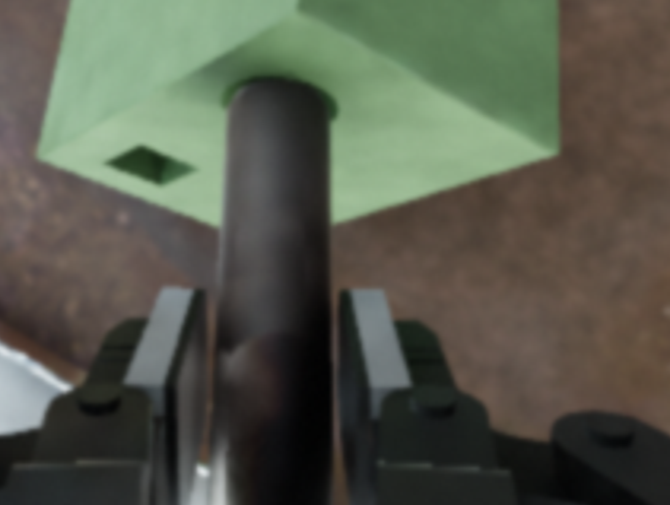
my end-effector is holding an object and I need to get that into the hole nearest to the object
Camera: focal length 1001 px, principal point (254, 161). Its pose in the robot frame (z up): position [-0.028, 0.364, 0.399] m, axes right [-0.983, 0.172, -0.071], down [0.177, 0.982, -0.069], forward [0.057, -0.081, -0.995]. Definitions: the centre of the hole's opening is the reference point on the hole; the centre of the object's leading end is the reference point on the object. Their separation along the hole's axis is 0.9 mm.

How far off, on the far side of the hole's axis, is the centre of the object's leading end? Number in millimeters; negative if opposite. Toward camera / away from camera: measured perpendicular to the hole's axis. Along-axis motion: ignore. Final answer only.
-4.2
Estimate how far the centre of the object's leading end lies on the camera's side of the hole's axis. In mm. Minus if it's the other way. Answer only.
+4.2
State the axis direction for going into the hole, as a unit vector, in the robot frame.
[-0.25, -0.90, -0.35]
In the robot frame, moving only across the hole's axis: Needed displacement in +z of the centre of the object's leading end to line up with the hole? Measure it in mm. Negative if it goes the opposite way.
-3.9
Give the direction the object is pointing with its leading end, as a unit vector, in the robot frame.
[-0.17, -0.93, -0.33]
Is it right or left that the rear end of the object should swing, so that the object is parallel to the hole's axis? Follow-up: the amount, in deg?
Left, 5°
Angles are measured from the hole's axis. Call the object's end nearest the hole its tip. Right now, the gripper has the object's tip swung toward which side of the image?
Left
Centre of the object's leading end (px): (278, 99)
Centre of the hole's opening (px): (279, 106)
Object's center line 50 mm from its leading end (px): (272, 392)
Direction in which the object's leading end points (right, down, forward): [0.03, -0.92, 0.40]
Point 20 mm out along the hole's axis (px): (267, 211)
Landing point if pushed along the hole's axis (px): (279, 94)
